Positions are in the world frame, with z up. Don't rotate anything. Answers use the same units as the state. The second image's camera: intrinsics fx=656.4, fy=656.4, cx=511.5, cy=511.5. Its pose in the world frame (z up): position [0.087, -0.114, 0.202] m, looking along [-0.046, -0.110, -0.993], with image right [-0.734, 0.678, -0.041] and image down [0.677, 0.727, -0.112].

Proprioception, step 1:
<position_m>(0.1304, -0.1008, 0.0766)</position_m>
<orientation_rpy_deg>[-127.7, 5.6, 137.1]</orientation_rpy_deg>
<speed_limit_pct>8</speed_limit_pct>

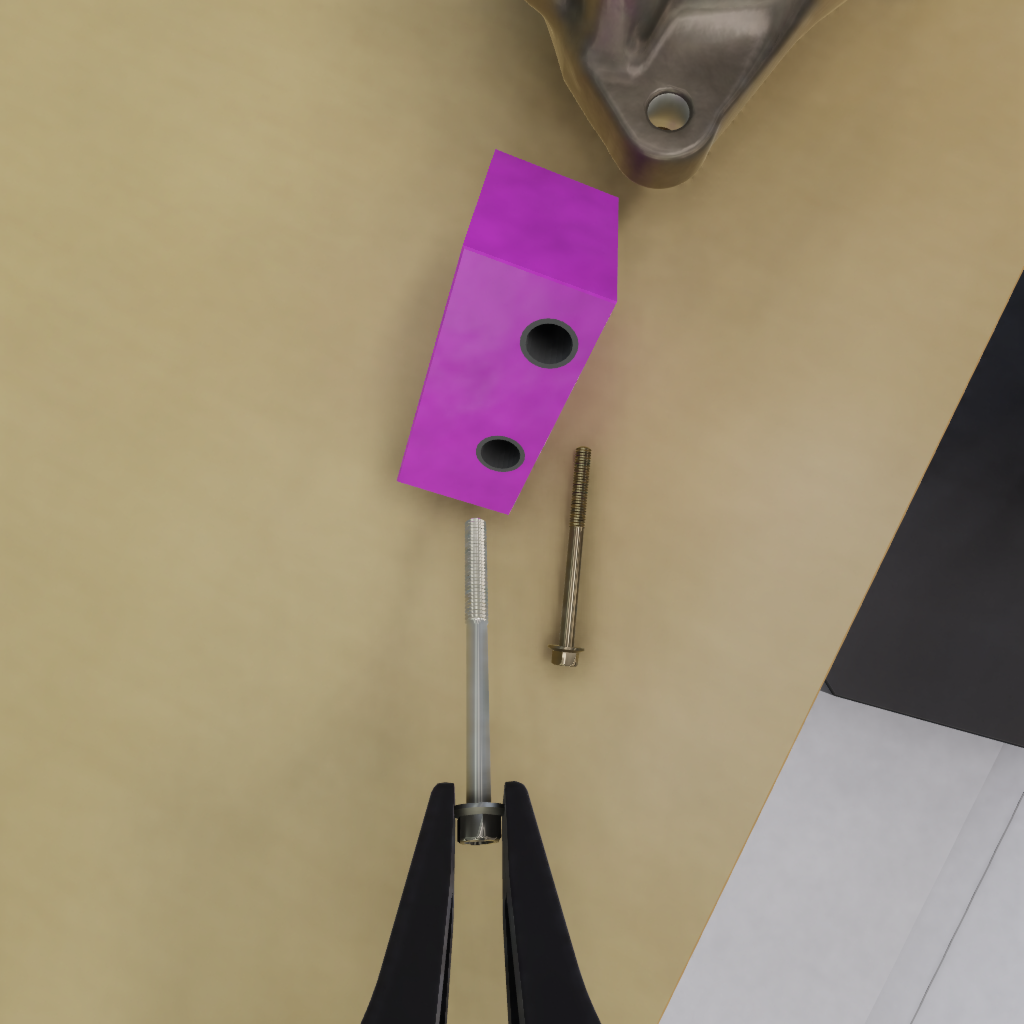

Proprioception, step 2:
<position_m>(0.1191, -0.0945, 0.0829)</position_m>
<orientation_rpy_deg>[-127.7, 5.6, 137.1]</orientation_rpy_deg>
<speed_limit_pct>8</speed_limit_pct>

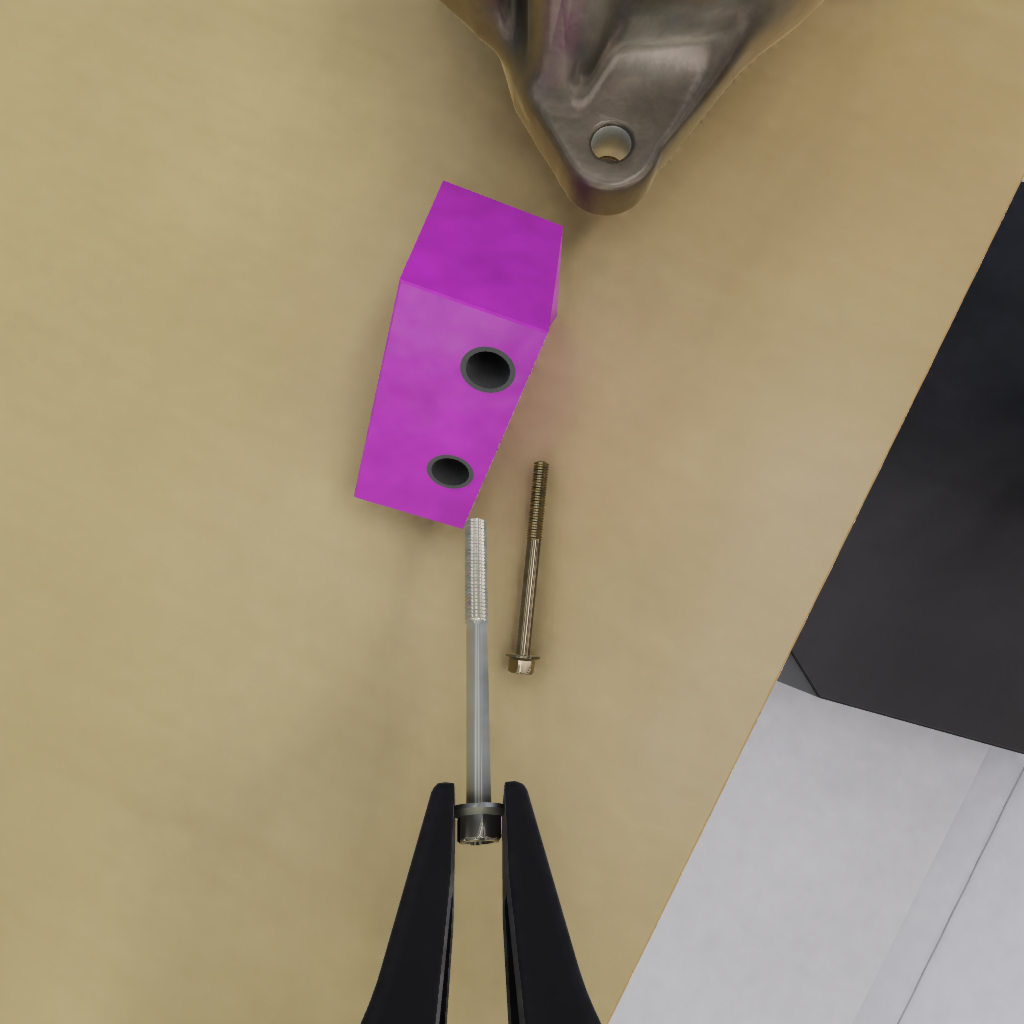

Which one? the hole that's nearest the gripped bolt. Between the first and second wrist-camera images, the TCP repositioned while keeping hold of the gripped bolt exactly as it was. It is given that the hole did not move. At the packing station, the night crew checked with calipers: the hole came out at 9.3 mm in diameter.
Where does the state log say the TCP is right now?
(0.1191, -0.0945, 0.0829)
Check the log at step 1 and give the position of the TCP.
(0.1304, -0.1008, 0.0766)
